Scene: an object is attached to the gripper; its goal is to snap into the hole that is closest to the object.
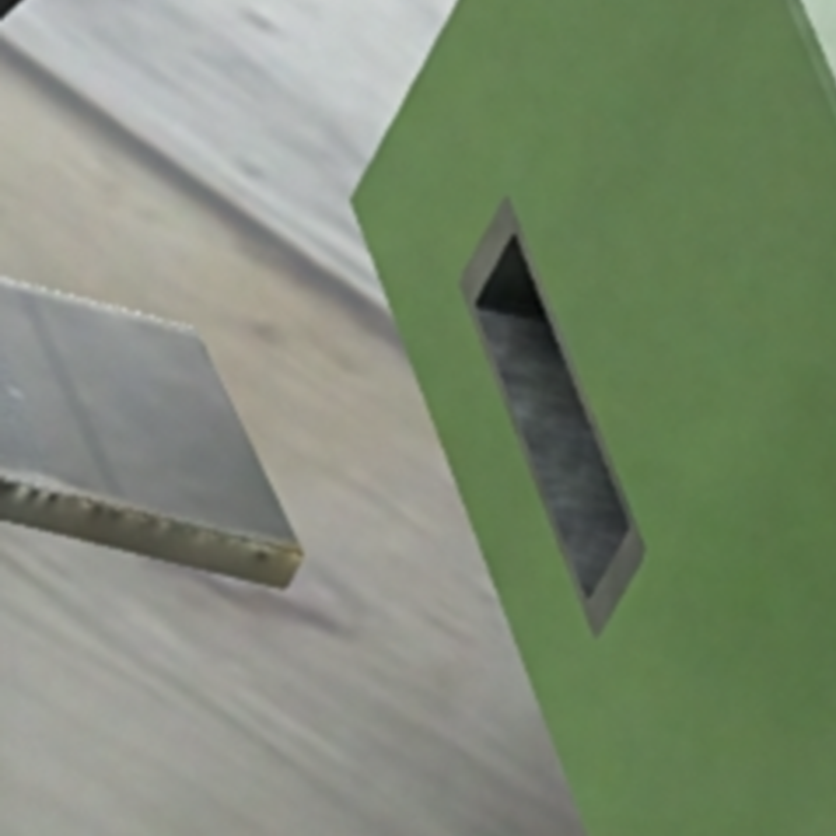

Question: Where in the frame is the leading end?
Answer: (242, 458)
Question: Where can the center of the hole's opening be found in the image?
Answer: (550, 414)
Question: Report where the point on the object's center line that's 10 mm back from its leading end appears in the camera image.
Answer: (112, 425)
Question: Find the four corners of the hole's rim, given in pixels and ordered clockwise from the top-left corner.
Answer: (514, 229), (630, 527), (587, 603), (473, 304)
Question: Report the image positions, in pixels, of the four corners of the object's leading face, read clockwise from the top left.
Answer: (198, 326), (308, 556), (287, 594), (178, 363)
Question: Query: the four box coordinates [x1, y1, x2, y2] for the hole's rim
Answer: [473, 229, 630, 603]
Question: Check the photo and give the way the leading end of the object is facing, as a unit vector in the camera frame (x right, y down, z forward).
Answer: [0.81, 0.19, 0.55]
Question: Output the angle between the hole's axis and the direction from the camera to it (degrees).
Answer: 62.9
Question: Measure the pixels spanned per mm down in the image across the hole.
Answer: 15.0
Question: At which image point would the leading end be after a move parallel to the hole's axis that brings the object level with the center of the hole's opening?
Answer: (451, 497)
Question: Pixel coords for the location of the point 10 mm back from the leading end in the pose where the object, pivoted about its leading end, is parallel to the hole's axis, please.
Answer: (108, 433)
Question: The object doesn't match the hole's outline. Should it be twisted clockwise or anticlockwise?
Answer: clockwise
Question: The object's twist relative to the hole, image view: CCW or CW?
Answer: CCW
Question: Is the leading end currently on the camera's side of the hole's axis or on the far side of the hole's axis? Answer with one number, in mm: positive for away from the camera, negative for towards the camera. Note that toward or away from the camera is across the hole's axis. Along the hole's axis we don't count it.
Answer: 12.3
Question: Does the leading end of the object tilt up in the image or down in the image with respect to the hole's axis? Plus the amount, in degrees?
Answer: 3.4° down
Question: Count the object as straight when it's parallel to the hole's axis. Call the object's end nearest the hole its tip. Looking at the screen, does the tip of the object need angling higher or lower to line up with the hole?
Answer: Higher
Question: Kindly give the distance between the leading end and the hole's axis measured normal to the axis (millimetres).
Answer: 14.0
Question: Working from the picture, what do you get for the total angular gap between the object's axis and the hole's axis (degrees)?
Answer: 3.8
